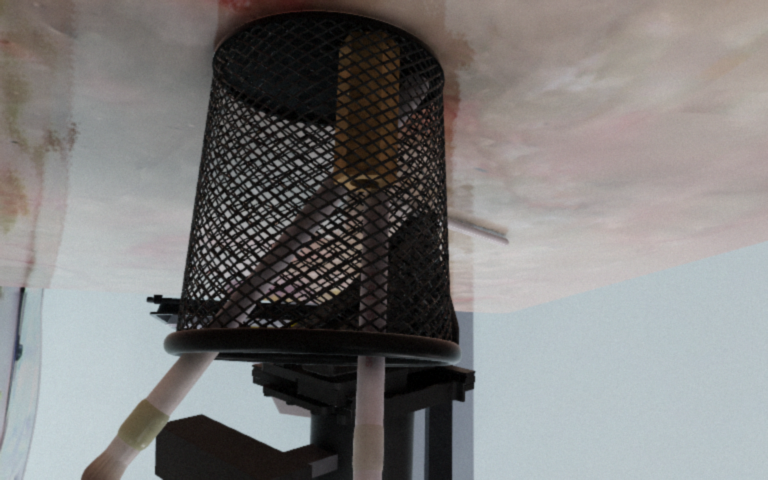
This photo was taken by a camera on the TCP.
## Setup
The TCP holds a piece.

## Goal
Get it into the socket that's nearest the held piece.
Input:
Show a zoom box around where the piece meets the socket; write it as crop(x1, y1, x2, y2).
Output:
crop(320, 150, 440, 270)
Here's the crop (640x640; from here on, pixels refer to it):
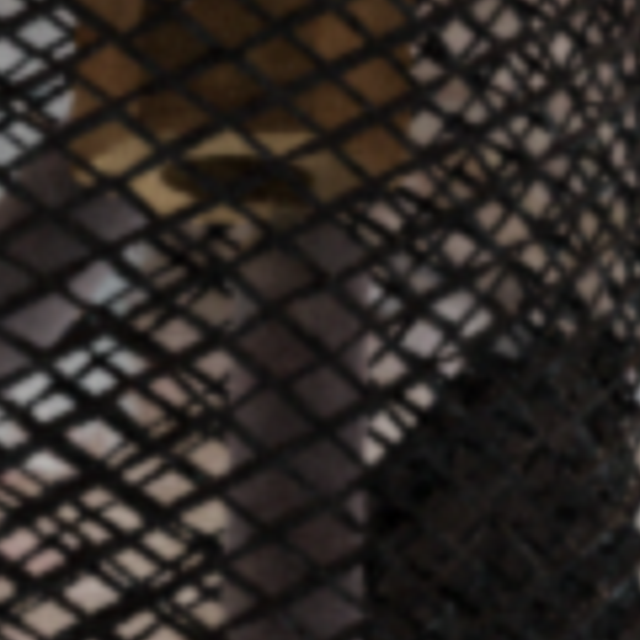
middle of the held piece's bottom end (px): [304, 215]
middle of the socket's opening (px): [237, 179]
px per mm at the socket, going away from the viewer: 5.6
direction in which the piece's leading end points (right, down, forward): [0.02, -0.91, 0.42]
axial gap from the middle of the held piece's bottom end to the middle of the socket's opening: 0.8 mm
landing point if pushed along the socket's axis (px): [305, 200]
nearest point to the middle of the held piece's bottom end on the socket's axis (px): [237, 194]
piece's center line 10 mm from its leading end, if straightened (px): [298, 390]
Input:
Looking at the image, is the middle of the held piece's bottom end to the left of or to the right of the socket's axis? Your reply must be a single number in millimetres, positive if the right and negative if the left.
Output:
3.7
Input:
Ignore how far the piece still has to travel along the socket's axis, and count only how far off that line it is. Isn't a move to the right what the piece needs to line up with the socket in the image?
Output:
No
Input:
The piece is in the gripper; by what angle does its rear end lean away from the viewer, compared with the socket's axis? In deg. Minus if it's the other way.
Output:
-12
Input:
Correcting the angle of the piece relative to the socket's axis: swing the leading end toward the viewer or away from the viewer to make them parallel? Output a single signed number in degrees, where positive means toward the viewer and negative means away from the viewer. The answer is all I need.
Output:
12
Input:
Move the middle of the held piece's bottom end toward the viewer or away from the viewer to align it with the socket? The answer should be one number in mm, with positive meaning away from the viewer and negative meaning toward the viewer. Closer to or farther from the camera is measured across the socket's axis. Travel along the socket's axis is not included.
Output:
-3.4
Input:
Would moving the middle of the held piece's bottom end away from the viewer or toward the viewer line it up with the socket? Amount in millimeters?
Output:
3.4 mm toward
